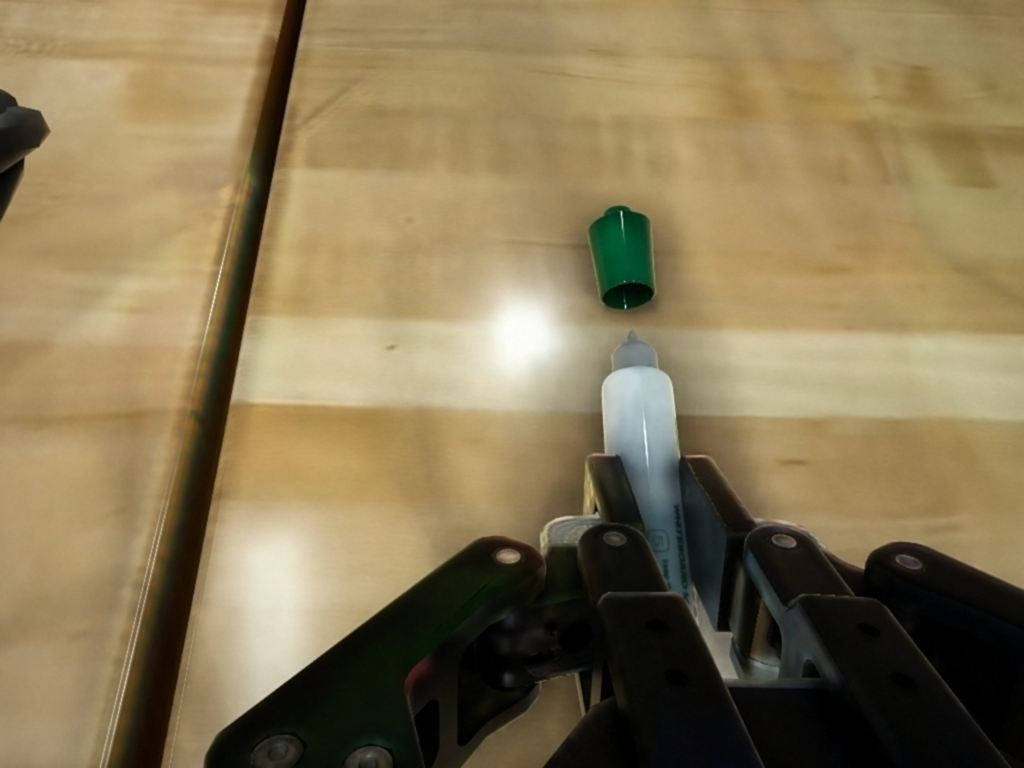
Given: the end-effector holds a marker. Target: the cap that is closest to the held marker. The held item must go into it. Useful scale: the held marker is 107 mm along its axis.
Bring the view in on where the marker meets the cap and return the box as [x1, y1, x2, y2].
[470, 240, 800, 570]
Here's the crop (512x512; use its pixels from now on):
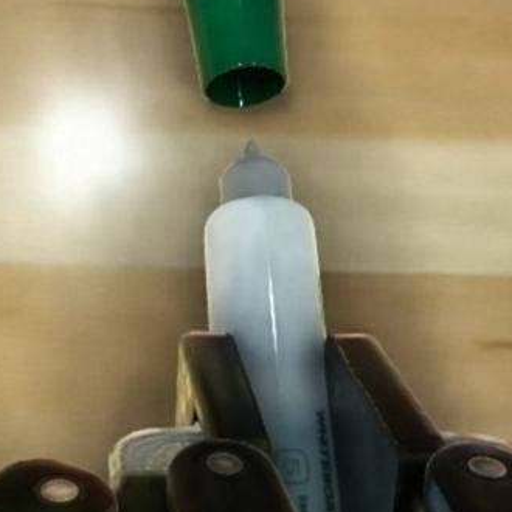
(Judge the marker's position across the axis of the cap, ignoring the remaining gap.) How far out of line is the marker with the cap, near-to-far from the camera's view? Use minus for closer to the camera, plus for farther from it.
-2.2 mm
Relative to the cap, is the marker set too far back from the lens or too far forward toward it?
Too far forward toward the lens, 2.2 mm.
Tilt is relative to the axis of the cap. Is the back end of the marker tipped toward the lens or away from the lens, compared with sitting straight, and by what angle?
Toward the lens, 6°
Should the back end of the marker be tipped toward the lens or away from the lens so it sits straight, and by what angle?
Away from the lens, 6°
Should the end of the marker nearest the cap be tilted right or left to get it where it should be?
left
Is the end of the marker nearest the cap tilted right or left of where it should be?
right
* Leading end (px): (251, 141)
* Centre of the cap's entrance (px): (244, 86)
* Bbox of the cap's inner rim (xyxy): [205, 66, 284, 106]
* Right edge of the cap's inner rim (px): (284, 81)
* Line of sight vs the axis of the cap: 60°
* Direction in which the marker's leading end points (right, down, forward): [0.01, -0.88, 0.48]
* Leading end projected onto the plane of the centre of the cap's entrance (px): (243, 80)
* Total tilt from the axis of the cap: 6°
